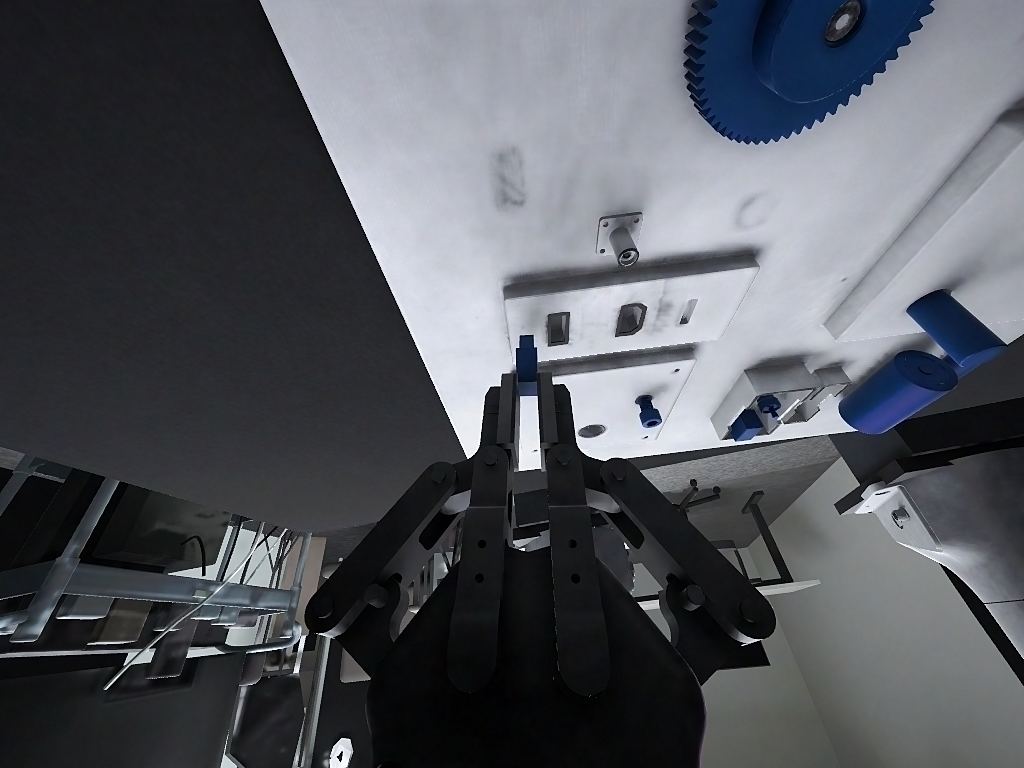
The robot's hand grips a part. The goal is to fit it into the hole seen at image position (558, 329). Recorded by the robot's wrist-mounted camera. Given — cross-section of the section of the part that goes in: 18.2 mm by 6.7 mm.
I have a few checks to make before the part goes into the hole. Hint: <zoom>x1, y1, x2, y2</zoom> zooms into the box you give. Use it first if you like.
<zoom>460, 290, 600, 430</zoom>
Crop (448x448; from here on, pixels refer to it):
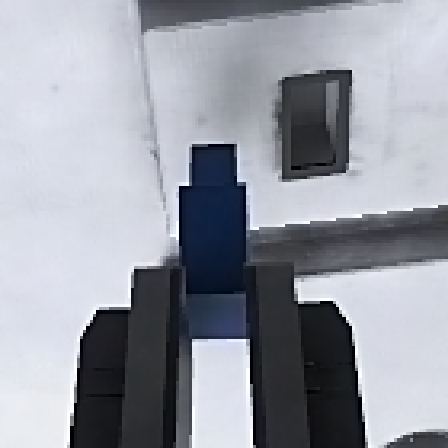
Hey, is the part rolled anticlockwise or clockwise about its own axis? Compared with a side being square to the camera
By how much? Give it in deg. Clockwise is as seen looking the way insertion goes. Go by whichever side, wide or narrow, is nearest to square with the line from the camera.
3 degrees anticlockwise
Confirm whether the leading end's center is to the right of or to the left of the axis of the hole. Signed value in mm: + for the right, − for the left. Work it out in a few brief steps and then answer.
Leading end at (216, 189), hole at (314, 127)
Gap along the axis ≈ 10.7 mm
Pushed straight in, it lands at (208, 138)
Its miss has a component of 106.1 px to the left
Scale that way ≈ 6.36 px/mm
Offset = 106.1 / 6.36 = 16.7 mm
So: -16.7
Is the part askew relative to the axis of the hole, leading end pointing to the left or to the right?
right
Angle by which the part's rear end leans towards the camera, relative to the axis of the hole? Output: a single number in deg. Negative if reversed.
7
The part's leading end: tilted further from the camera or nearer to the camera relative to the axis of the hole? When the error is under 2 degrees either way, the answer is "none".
further
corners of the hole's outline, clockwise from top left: (290, 86), (340, 80), (336, 164), (290, 170)
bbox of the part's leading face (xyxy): [190, 143, 240, 232]
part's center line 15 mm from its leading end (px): (216, 260)
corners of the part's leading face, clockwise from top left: (190, 145), (235, 143), (240, 230), (198, 232)
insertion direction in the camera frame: [-0.09, -0.81, 0.58]
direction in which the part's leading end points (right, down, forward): [0.03, -0.75, 0.66]
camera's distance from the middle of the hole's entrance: 19.1 cm
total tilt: 9 degrees
